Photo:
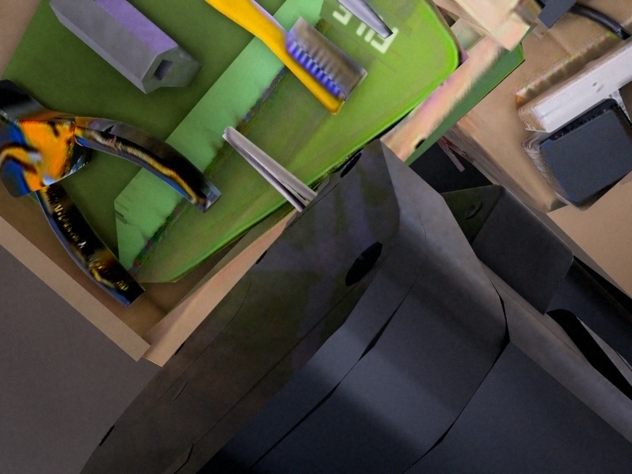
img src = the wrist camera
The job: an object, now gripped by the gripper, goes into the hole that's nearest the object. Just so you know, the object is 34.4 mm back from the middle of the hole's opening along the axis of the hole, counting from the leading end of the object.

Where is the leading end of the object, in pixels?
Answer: (226, 130)
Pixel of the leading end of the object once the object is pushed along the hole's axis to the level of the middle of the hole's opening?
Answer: (149, 66)
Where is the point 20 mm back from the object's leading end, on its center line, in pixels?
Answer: (269, 168)
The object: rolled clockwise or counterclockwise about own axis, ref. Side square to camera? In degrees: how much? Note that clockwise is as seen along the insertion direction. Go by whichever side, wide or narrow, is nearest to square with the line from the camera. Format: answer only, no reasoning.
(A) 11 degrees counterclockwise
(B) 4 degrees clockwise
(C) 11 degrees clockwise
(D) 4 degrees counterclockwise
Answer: A
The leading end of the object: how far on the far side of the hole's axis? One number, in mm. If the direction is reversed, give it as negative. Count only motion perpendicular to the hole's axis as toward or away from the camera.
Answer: -9.6
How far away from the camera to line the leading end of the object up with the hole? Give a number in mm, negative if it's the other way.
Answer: +9.6
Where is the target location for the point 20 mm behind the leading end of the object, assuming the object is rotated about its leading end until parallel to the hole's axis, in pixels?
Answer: (270, 167)
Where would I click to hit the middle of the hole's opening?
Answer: (161, 70)
